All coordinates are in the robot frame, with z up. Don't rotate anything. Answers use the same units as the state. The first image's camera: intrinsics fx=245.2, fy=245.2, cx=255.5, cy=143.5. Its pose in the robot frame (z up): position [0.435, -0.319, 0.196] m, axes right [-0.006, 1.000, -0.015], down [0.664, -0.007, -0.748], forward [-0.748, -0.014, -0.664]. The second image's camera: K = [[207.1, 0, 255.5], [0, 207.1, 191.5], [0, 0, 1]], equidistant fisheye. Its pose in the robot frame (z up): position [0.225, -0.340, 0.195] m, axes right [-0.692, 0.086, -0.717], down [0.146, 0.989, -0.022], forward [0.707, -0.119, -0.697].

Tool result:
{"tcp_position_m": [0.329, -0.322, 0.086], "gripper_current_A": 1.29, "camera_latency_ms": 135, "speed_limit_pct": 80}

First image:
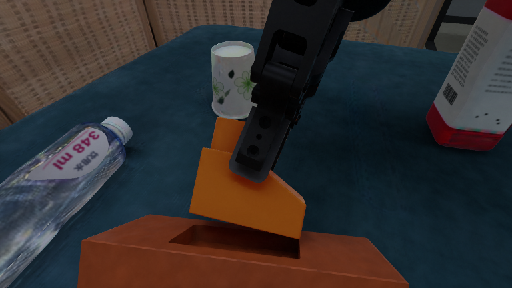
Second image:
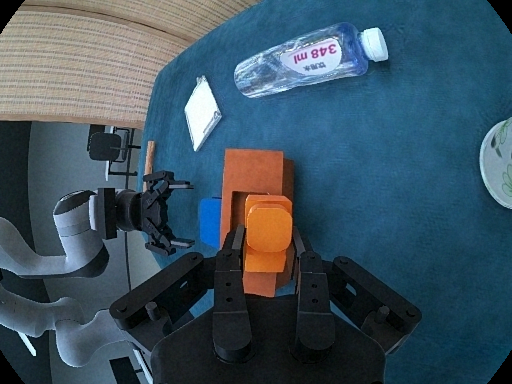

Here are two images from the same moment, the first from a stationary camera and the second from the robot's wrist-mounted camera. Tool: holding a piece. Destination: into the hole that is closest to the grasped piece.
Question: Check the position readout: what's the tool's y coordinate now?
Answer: -0.322 m
